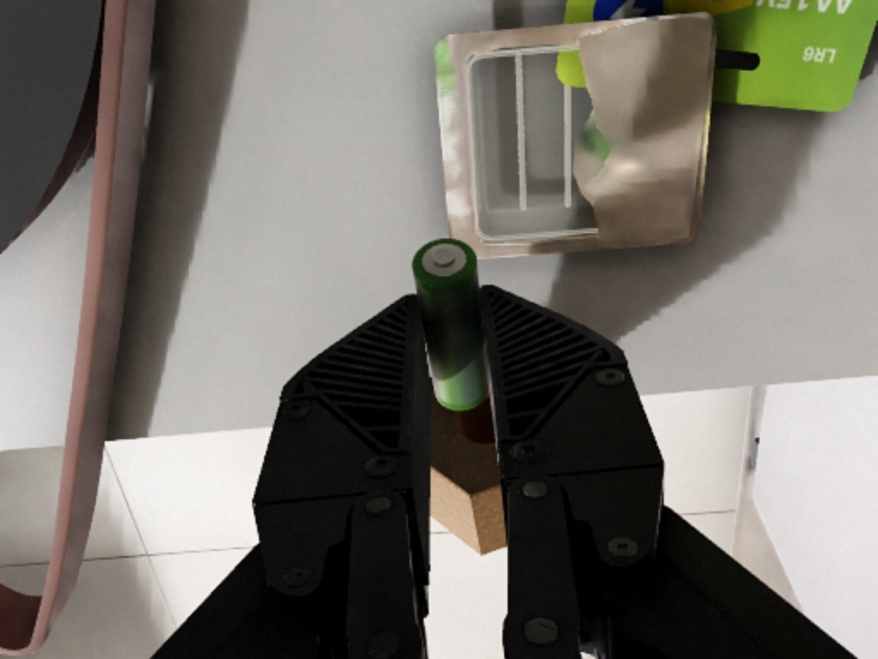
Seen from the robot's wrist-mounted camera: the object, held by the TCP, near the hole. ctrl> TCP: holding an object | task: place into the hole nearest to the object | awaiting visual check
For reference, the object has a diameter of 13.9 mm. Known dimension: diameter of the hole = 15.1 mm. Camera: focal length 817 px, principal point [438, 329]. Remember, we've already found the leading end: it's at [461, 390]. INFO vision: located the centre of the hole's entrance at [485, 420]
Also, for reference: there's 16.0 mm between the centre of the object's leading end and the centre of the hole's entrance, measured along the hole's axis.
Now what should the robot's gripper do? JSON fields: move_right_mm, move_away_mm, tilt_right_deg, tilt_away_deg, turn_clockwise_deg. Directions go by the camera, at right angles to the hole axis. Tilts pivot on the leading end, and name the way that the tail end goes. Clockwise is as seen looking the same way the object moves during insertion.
{"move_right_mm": 5.0, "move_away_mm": 0.4, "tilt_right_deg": -1, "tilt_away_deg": 2, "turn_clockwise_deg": 0}

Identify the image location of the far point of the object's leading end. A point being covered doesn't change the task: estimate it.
[458, 368]

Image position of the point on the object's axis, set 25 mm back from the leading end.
[453, 330]

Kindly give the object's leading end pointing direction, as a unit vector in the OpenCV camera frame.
[0.10, 0.62, 0.78]

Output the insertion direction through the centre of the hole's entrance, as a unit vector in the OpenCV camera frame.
[0.12, 0.64, 0.76]

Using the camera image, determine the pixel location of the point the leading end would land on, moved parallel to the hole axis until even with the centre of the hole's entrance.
[467, 424]

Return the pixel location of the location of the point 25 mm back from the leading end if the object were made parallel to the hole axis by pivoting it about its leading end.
[450, 328]
